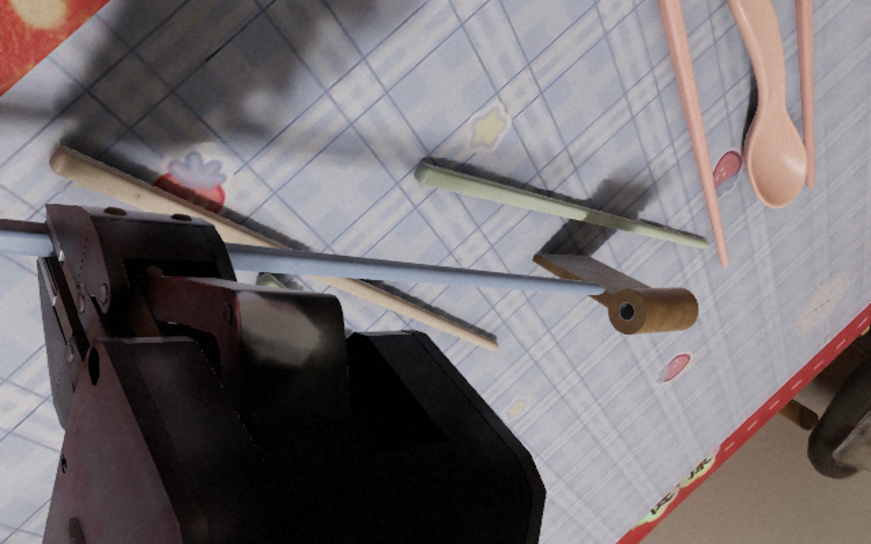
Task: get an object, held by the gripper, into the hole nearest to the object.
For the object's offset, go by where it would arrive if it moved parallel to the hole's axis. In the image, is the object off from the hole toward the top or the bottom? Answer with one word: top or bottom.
top
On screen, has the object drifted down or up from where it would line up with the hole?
Up
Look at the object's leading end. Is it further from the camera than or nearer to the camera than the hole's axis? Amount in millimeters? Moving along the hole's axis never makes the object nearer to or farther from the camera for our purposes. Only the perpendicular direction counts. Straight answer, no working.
Nearer, 2.7 mm
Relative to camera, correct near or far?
Far
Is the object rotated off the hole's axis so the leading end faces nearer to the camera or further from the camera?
Nearer
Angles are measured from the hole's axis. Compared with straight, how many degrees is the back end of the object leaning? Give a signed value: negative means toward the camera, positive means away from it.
+4°
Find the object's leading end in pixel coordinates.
(604, 289)
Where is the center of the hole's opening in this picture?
(626, 311)
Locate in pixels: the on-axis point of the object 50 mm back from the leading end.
(512, 281)
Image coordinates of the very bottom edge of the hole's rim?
(627, 320)
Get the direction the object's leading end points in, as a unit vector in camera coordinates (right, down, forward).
[0.81, 0.07, 0.59]
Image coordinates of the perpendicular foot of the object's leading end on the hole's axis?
(599, 312)
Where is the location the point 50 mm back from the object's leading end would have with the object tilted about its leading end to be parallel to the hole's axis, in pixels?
(518, 290)
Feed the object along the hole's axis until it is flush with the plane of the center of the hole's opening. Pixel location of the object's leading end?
(631, 289)
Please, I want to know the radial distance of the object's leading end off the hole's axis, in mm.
9.8 mm
